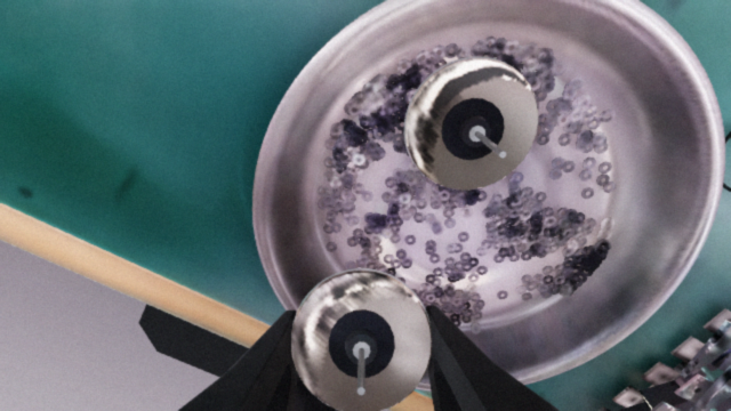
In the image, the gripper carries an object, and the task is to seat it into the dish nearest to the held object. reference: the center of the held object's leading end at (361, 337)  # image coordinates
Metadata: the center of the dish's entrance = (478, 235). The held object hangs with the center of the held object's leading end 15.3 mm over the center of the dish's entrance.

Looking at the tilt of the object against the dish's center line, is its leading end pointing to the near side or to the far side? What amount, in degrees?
Far side, 24.9°
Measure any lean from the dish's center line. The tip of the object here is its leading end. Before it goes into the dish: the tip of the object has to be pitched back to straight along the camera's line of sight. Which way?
Toward the lens
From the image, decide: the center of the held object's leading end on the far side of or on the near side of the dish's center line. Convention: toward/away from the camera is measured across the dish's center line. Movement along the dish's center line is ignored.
Far side
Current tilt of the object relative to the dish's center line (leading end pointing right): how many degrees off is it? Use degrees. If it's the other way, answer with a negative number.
-7.0
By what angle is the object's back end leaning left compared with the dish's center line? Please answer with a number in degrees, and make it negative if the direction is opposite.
-7.0
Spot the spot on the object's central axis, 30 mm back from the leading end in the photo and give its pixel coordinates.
(361, 387)
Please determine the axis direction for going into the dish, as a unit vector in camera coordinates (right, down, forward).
[0.02, -0.40, 0.92]
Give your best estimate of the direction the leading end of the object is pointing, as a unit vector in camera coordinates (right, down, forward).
[-0.01, 0.04, 1.00]
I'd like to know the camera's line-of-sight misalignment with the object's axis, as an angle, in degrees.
18.3°
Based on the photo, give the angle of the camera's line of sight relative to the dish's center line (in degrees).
32.4°
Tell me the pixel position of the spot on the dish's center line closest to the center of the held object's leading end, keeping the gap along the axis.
(494, 263)
